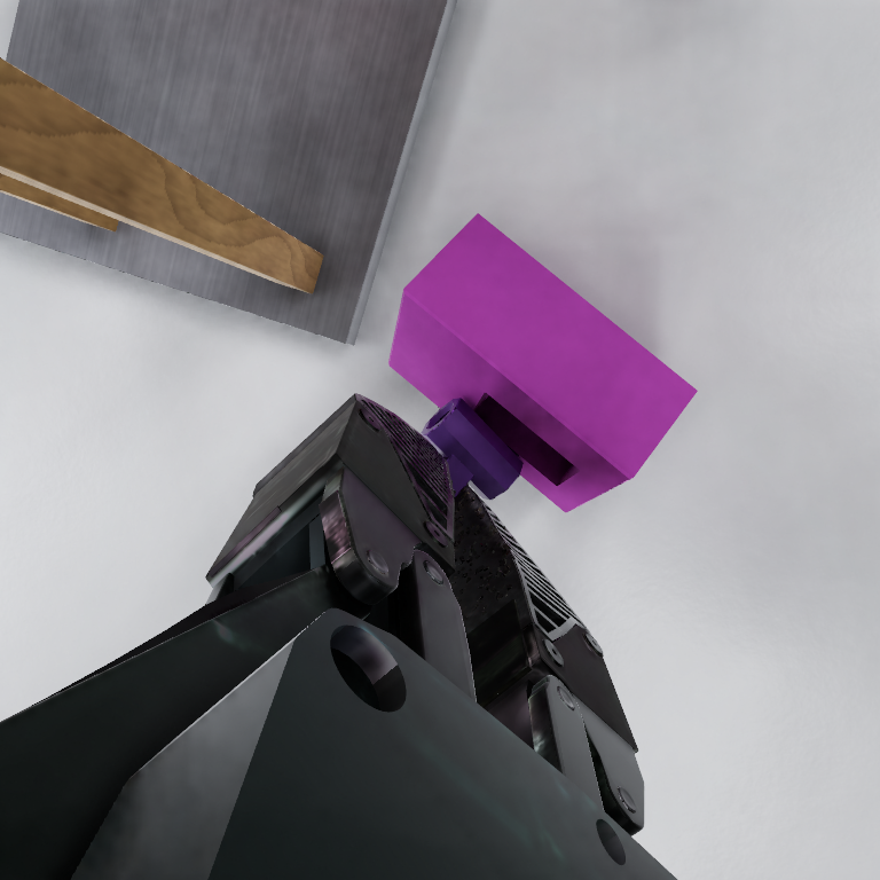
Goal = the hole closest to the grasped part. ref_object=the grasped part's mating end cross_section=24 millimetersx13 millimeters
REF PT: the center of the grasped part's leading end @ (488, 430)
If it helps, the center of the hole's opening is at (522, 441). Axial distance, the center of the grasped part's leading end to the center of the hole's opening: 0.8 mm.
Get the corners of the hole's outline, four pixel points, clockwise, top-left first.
(484, 391), (580, 470), (556, 486), (470, 414)
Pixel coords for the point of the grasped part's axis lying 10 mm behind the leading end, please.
(463, 459)
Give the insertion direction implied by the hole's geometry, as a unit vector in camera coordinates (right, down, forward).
[0.63, -0.72, 0.30]
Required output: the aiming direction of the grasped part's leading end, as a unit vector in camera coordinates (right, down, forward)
[0.66, -0.72, 0.20]
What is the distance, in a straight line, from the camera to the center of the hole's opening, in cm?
17.3 cm
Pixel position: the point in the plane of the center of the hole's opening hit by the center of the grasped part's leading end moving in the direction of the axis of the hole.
(490, 428)
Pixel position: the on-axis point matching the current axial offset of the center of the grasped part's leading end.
(520, 443)
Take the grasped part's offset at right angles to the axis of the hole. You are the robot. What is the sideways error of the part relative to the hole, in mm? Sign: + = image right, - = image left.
-8.1 mm
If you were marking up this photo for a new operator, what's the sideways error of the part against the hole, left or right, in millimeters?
Left, 8.1 mm
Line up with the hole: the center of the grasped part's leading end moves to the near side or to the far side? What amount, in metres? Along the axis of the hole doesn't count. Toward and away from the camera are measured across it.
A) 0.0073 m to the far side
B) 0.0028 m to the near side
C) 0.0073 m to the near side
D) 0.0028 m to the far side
C
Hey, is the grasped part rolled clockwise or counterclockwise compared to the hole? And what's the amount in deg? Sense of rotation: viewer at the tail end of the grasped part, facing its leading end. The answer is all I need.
Clockwise, 18 degrees
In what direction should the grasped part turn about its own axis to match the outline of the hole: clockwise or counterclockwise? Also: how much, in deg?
Counterclockwise, 18 degrees
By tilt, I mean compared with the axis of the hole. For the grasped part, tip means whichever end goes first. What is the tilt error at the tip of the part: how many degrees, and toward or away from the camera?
5° toward the camera
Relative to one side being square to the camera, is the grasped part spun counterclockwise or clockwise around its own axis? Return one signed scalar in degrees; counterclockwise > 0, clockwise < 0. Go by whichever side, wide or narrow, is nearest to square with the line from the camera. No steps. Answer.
-16
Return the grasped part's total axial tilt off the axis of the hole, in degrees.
6 degrees
